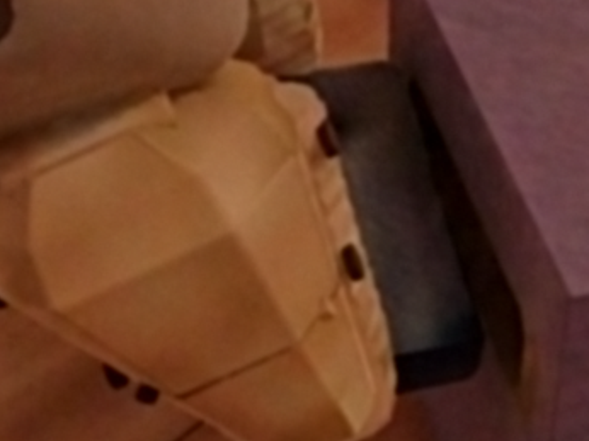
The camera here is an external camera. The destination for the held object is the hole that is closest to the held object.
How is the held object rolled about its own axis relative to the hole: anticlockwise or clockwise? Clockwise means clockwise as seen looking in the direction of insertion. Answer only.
Clockwise
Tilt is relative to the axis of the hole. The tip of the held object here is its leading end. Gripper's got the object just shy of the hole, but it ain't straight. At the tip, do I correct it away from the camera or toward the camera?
Away
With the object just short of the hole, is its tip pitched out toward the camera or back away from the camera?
Out toward the camera
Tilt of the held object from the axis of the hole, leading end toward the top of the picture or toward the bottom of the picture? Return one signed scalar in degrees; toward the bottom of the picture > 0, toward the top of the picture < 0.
0
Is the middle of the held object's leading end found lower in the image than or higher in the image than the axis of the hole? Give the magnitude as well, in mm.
Higher, 4 mm
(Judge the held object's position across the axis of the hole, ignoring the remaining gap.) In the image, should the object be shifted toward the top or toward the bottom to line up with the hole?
Toward the bottom
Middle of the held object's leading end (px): [440, 208]
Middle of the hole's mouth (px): [459, 221]
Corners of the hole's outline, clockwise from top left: [408, 63], [526, 323], [518, 403], [407, 141]
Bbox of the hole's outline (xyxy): [407, 63, 526, 403]
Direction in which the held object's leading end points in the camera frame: [0.95, -0.16, 0.25]
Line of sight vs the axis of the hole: 76°
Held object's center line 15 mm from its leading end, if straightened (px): [372, 220]
